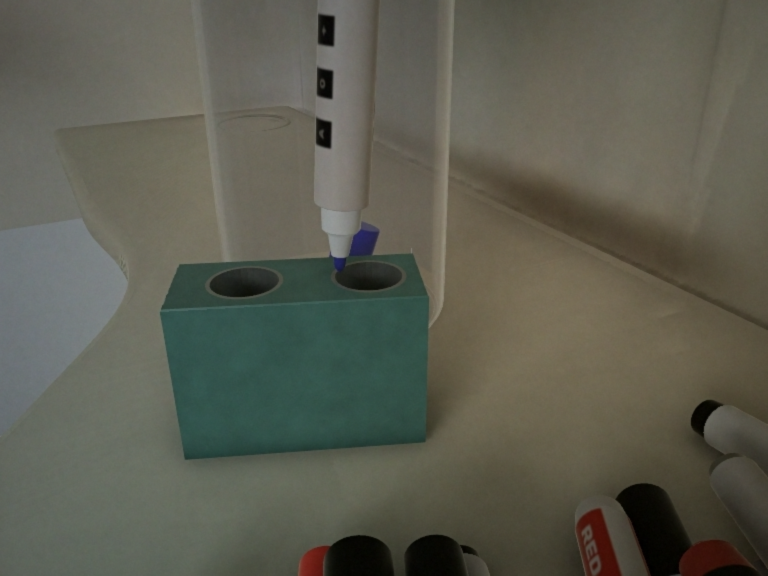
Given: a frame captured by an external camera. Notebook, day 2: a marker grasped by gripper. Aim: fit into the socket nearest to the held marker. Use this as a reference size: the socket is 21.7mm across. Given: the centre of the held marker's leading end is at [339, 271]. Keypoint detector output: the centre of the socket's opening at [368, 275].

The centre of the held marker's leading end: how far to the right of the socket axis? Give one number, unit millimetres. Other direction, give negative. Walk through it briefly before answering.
Leading end at [339, 271], socket at [368, 275]
Gap along the axis ≈ 0.4 mm
Pushed straight in, it lands at [339, 272]
Its miss has a component of 29.1 px to the left
Scale that way ≈ 3.09 px/mm
Offset = 29.1 / 3.09 = 9.4 mm
Answer: -9.4

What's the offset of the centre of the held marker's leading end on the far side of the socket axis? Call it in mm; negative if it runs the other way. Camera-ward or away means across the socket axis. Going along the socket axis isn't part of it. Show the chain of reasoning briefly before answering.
Leading end at [339, 271], socket at [368, 275]
Gap along the axis ≈ 0.4 mm
Pushed straight in, it lands at [339, 272]
Its miss has a component of 3.9 px further from the camera
Scale that way ≈ 1.3 px/mm
Offset = 3.9 / 1.3 = 3.0 mm
Answer: +3.0

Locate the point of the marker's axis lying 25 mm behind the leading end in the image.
[342, 197]

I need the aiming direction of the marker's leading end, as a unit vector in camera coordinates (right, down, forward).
[-0.06, 0.91, 0.42]

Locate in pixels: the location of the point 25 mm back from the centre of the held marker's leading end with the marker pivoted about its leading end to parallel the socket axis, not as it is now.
[336, 198]

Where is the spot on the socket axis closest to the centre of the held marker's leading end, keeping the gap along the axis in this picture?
[368, 274]
